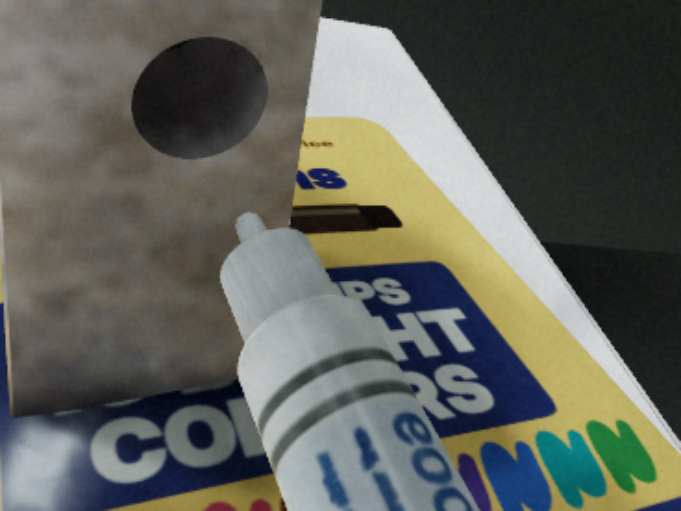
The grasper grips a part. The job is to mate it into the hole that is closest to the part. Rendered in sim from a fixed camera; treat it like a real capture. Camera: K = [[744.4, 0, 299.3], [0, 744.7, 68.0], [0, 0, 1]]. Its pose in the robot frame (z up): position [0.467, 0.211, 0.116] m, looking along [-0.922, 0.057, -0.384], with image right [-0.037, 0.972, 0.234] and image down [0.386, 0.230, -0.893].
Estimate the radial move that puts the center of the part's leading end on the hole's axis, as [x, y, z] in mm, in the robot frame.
[0.3, -0.7, 3.4]
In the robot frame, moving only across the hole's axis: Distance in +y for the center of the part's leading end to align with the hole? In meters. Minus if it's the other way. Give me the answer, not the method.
-0.0007
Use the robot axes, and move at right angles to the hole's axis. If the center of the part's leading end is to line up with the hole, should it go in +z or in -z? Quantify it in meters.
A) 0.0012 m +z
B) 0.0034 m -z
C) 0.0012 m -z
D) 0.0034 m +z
D
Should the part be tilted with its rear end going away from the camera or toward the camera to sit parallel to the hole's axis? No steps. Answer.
toward
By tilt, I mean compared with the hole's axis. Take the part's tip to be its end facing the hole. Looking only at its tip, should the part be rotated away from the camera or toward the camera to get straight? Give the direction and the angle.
Away from the camera, 9°
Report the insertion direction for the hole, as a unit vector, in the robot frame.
[-0.93, -0.38, 0.00]
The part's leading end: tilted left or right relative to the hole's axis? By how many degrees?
left, 1 degree
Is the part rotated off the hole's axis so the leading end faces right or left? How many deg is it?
left, 1 degree
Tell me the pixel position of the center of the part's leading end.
(244, 216)
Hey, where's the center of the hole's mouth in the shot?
(201, 100)
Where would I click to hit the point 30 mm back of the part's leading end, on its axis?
(344, 431)
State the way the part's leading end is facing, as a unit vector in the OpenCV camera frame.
[-0.38, -0.56, 0.73]
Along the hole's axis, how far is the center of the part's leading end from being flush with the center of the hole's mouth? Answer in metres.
0.0247 m
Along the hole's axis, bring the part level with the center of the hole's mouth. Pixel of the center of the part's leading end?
(202, 119)
